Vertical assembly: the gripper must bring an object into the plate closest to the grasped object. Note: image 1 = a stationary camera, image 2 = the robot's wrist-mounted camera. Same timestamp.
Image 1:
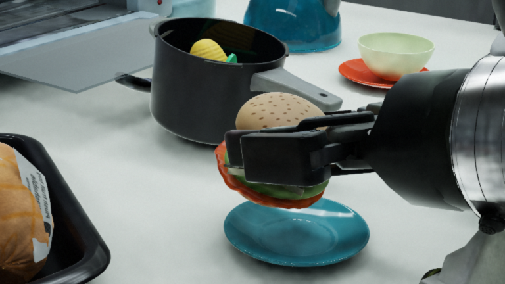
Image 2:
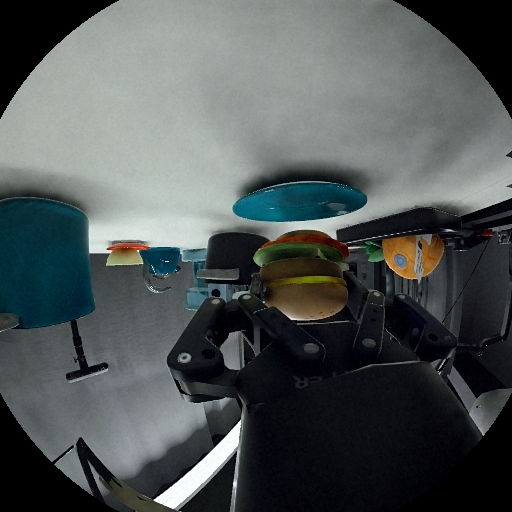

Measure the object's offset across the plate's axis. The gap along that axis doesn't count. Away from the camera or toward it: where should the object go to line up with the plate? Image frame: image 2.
Toward it
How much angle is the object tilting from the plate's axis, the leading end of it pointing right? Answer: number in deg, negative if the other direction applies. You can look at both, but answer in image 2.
+0.3
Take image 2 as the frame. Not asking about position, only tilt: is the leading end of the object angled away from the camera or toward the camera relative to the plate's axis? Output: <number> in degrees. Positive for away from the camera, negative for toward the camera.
+19.3
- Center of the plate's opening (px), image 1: [296, 225]
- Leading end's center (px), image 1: [263, 184]
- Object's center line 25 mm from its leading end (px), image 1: [274, 156]
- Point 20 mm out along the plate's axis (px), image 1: [298, 199]
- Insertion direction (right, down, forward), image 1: [-0.03, 0.92, 0.39]
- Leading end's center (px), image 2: [303, 241]
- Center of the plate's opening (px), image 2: [300, 209]
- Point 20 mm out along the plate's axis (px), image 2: [302, 236]
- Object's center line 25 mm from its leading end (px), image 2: [304, 269]
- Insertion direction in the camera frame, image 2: [-0.05, -1.00, 0.02]
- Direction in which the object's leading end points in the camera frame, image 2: [0.03, -0.94, 0.34]
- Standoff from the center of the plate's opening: 21.7 mm
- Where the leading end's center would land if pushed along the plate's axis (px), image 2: [301, 217]
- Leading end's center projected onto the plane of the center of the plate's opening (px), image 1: [262, 212]
